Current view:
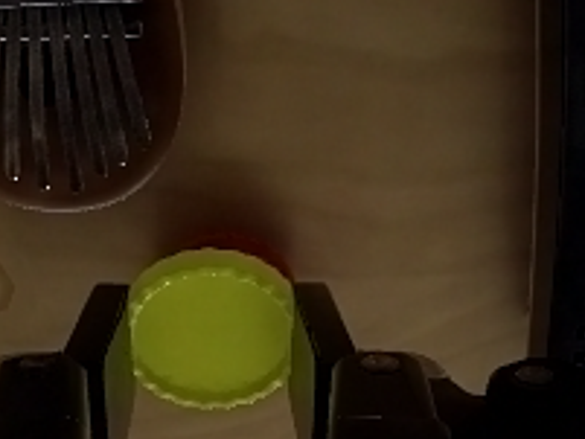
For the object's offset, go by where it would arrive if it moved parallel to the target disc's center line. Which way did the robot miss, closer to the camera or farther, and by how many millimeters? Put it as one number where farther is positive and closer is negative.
-22 mm
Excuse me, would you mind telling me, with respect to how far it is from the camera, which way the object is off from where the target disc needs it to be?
Too near the camera
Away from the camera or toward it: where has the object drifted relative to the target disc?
Toward it
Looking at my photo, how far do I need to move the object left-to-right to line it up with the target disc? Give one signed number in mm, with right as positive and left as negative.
+3 mm
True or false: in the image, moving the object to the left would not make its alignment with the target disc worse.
False
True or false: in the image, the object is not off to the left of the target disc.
False
